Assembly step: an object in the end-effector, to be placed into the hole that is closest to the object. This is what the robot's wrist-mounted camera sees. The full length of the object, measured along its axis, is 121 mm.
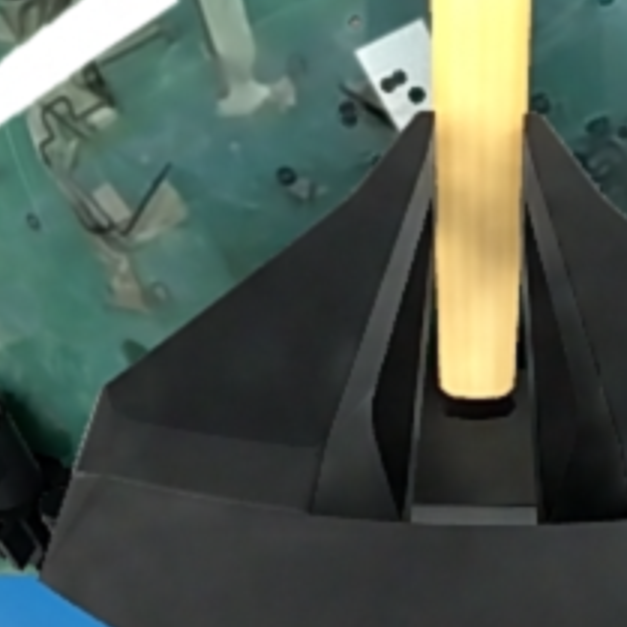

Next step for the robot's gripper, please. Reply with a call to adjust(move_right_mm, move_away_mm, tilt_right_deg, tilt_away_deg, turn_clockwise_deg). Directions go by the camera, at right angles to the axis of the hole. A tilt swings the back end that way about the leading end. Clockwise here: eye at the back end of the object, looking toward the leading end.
adjust(-0.1, -2.2, -2, -16, 0)
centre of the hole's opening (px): (477, 404)
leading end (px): (476, 389)
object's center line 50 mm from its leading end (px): (479, 177)
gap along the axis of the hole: 2.6 mm
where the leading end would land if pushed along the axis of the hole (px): (477, 395)
